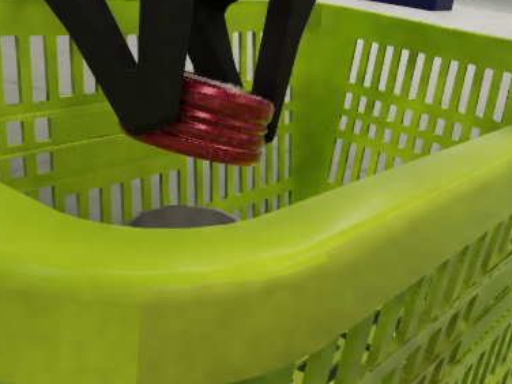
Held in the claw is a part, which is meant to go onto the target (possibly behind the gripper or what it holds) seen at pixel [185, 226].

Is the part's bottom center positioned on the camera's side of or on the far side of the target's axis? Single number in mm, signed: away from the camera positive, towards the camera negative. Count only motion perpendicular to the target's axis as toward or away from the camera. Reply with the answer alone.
0.4
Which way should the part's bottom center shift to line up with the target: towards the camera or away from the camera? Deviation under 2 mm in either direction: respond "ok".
ok
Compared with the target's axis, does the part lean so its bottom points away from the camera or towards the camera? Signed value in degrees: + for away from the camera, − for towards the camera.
-10
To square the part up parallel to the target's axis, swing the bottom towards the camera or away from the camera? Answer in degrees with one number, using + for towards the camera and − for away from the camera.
-10
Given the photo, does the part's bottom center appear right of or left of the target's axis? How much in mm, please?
Left, 0.2 mm
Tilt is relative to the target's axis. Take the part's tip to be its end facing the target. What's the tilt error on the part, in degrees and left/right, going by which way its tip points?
11° left
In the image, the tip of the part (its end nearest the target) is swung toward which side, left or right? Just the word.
left
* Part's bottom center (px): (190, 148)
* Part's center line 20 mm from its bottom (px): (209, 78)
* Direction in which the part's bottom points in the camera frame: [-0.27, 0.96, 0.01]
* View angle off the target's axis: 66 degrees
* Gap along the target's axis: 23.3 mm
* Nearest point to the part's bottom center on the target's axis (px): (191, 148)
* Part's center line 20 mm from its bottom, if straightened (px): (195, 77)
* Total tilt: 15 degrees
